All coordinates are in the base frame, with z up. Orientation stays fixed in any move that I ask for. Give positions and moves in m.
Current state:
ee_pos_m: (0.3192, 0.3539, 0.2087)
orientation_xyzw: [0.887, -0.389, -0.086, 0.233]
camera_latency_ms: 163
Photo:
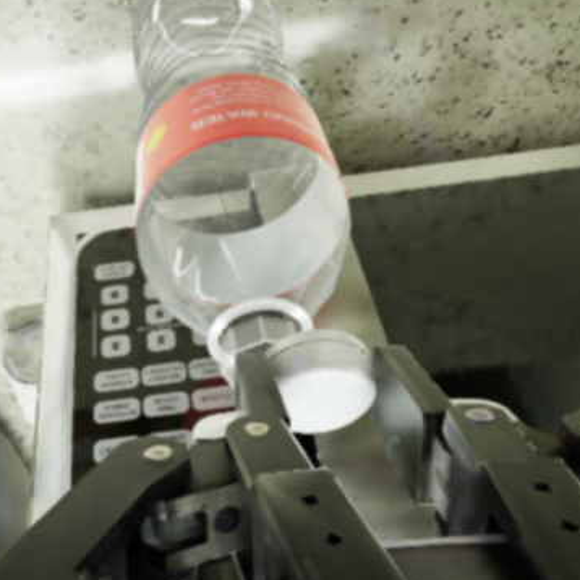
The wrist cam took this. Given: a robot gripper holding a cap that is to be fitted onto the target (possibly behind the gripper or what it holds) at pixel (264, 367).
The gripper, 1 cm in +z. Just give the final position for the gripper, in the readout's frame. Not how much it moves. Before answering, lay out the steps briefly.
Now at (0.3192, 0.3539, 0.2087)
Move by (0.0000, 0.0000, 0.0100)
x: 0.3192 + 0.0000 = 0.3192
y: 0.3539 + 0.0000 = 0.3539
z: 0.2087 + 0.0100 = 0.2187
Answer: (0.3192, 0.3539, 0.2187)
